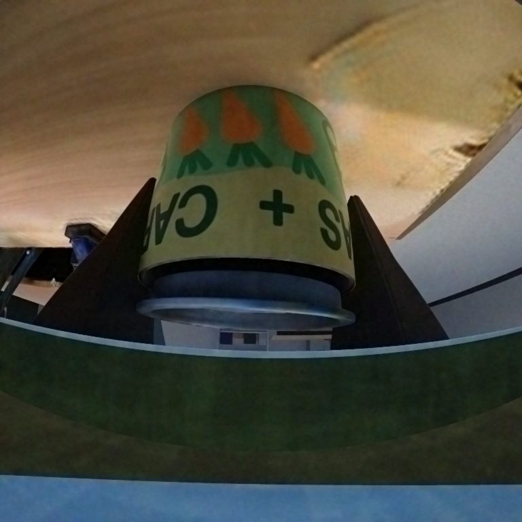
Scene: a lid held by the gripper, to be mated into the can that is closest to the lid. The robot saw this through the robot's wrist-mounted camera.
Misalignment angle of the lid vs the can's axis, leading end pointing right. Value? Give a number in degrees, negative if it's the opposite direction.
1
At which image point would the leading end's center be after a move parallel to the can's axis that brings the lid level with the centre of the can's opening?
(246, 294)
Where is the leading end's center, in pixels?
(246, 296)
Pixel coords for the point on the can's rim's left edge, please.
(148, 286)
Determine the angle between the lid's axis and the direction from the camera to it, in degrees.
79
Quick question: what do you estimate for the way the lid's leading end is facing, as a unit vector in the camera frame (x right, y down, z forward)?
[0.04, -0.95, 0.32]
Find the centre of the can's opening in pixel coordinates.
(246, 291)
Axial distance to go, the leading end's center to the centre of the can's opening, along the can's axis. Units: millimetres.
1 mm
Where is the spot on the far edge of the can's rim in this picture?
(246, 306)
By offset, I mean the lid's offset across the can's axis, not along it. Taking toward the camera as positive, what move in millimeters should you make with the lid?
4 mm
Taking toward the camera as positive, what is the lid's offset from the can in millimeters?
-4 mm
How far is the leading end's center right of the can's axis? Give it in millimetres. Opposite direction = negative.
0
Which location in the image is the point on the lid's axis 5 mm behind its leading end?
(245, 311)
